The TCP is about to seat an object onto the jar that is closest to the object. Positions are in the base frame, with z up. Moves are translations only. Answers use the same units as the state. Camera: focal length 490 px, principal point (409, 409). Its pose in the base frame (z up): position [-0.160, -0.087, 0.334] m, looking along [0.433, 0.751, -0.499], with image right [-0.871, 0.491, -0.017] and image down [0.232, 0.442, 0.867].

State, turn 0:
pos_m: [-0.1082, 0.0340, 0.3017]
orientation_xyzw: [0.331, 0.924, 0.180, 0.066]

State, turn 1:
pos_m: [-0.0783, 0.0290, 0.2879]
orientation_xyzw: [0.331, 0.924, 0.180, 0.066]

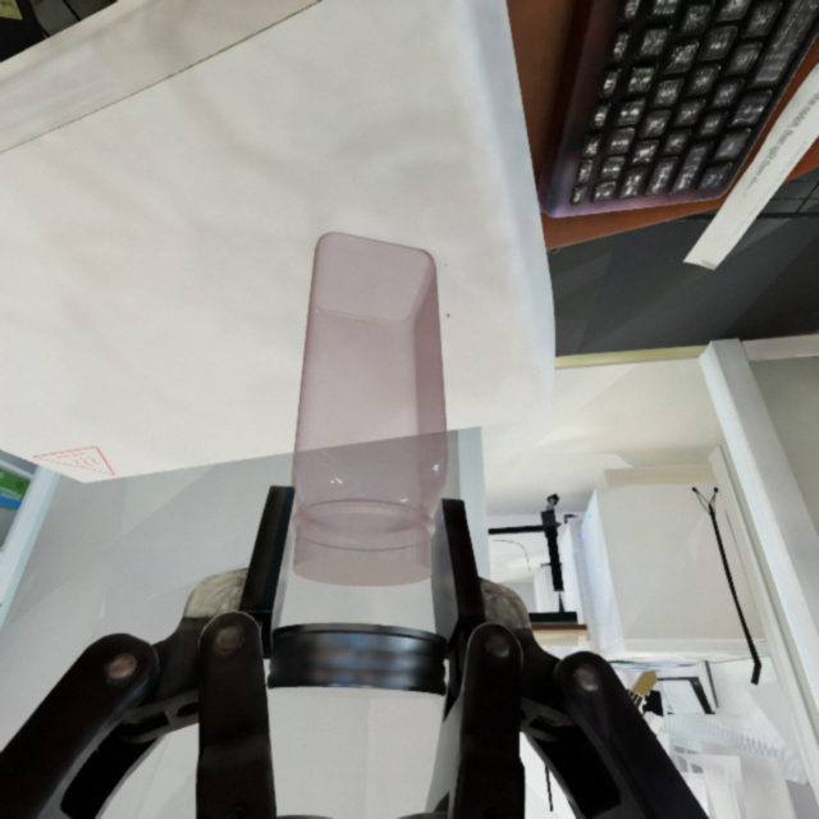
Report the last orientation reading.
[0.331, 0.924, 0.180, 0.066]
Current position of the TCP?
[-0.0783, 0.0290, 0.2879]
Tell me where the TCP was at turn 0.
[-0.1082, 0.0340, 0.3017]
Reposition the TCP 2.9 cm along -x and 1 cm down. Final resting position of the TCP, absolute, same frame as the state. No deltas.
[-0.1073, 0.0290, 0.2779]
